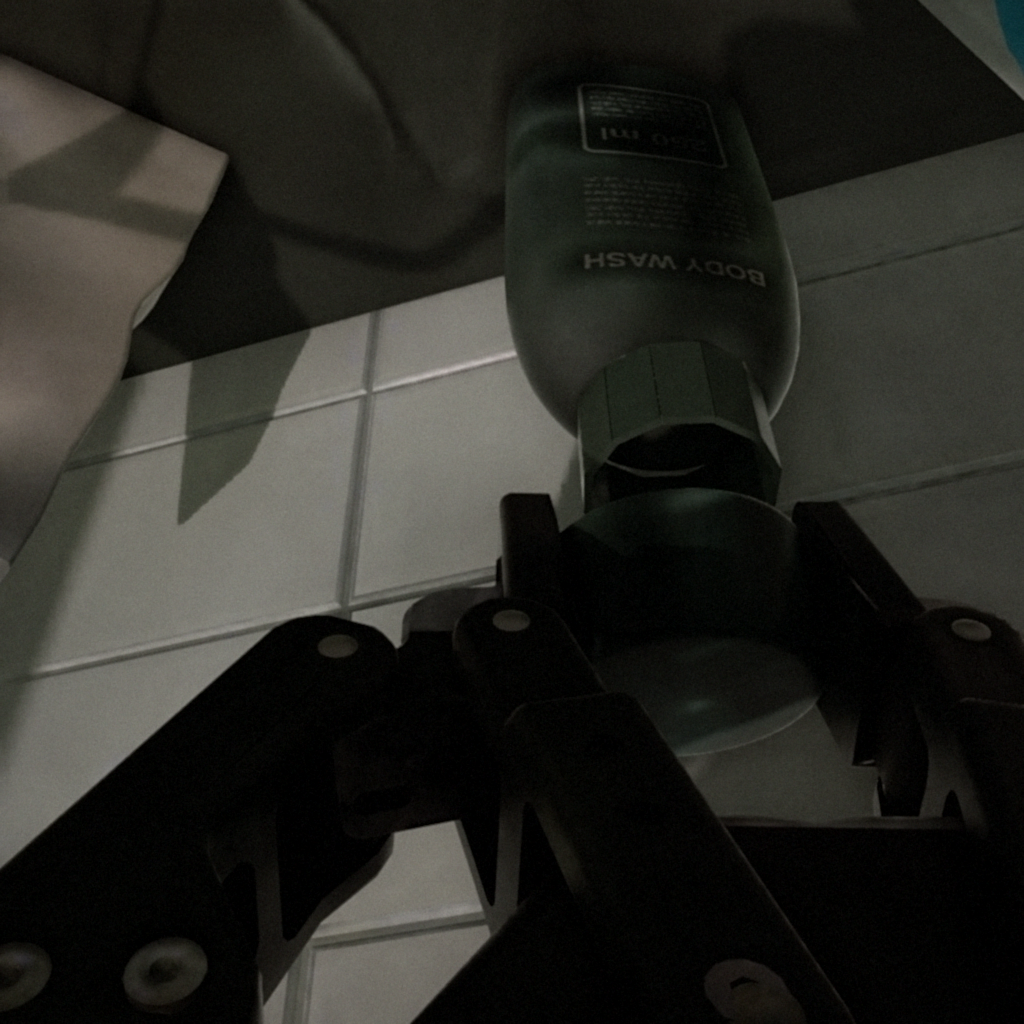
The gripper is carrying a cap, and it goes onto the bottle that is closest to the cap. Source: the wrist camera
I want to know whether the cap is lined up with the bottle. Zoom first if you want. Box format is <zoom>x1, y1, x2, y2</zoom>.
<zoom>290, 300, 910, 920</zoom>
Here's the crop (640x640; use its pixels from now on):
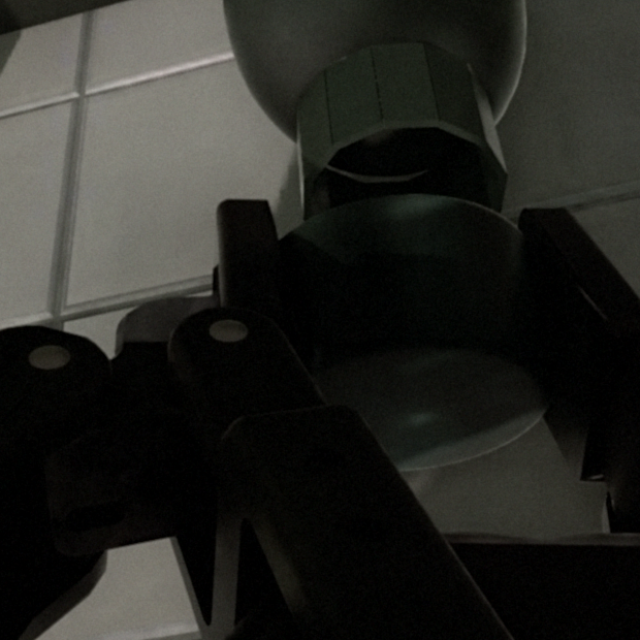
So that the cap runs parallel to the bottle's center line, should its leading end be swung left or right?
left
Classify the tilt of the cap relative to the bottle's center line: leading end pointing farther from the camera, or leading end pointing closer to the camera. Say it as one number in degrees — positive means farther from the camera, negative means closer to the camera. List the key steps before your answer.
If it were straight, the cap would be seen about 48° from end-on
It's seen about 54° from end-on
Its tail end leans 54 - 48 = 6° farther from the camera, so its leading end points closer to the camera
=> -6
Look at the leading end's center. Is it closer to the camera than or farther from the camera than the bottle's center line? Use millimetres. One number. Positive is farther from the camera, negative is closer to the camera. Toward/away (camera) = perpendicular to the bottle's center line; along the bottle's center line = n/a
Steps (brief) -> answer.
Leading end at [394, 267], bottle at [403, 197]
Gap along the axis ≈ 23.3 mm
Pushed straight on, it lands at [376, 157]
Its miss has a component of 44.7 px closer to the camera
Scale that way ≈ 4.61 px/mm
Offset = 44.7 / 4.61 = 9.7 mm
=> -9.7
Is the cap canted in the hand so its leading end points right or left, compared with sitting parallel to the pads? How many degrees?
0°
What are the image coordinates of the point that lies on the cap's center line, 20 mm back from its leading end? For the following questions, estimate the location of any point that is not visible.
[410, 391]
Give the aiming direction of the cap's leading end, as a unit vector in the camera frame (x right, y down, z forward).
[-0.02, -0.78, 0.62]
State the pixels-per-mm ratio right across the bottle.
6.3
